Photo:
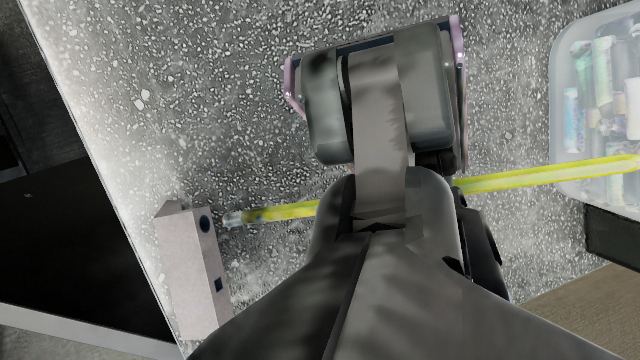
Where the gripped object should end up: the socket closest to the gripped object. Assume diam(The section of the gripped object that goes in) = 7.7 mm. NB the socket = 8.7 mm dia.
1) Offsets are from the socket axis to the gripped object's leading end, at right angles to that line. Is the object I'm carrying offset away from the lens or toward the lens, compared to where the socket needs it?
It's offset toward the lens.
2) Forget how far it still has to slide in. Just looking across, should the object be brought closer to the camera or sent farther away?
farther away
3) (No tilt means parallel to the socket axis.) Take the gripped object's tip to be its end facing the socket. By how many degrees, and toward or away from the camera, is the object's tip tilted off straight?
2 degrees, toward the camera.
